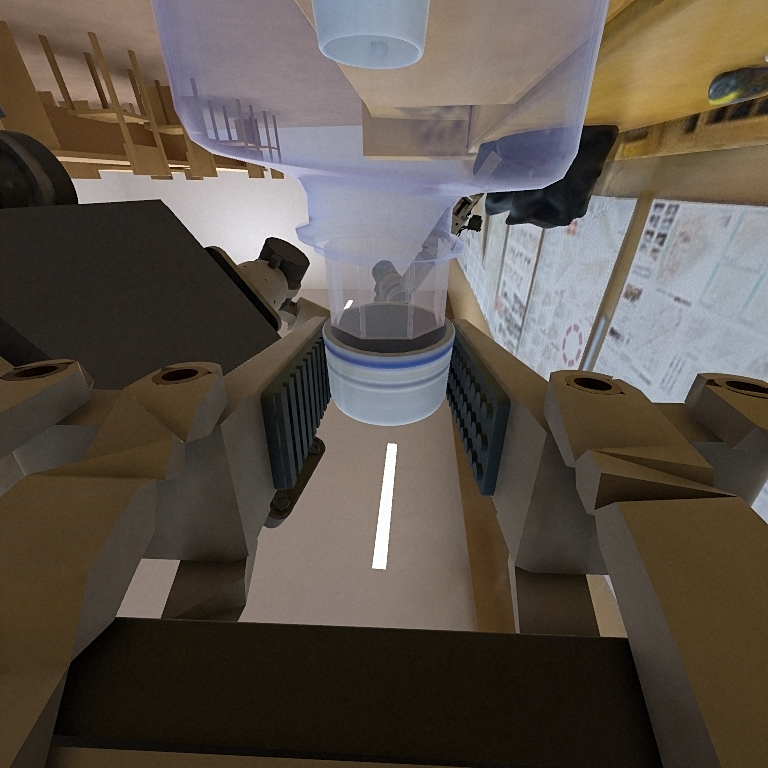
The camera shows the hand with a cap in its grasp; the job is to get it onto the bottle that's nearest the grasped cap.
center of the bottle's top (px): (388, 317)
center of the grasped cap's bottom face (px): (388, 325)
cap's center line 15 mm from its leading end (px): (388, 374)
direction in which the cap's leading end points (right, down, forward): [0.00, -0.83, -0.56]
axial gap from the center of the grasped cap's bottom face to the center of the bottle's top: 2.6 mm
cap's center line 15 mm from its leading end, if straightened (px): (388, 375)
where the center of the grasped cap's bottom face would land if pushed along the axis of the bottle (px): (388, 315)
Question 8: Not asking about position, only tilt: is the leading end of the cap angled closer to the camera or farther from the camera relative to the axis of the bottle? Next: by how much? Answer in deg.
2° closer
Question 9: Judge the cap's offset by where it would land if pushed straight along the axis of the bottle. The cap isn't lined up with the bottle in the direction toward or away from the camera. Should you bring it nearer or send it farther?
Nearer
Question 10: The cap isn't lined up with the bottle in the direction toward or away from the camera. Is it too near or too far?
Too far
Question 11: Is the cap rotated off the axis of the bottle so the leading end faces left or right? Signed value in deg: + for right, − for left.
1
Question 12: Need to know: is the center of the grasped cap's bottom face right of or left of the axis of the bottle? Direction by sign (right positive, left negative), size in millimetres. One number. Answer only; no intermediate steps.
0.0
